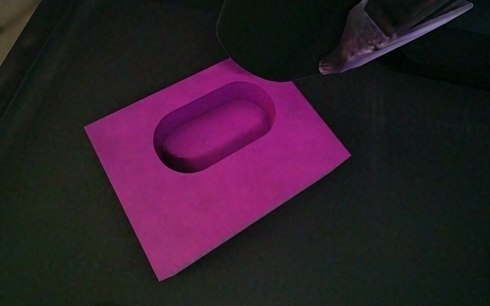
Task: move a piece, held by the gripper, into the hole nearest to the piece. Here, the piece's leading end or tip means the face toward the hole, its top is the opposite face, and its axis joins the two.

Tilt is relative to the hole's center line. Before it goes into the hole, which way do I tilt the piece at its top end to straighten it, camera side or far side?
Camera side
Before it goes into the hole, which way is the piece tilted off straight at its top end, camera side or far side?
Far side
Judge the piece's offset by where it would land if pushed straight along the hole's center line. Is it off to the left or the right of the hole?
right
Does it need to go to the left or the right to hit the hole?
left
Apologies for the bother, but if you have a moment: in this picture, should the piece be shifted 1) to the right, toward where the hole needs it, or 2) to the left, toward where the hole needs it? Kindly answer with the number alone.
2
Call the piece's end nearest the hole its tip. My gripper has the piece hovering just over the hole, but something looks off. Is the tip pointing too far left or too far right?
Too far left.
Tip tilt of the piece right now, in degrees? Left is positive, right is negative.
+19°
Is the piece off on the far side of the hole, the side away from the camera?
Yes
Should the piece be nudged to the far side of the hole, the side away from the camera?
No
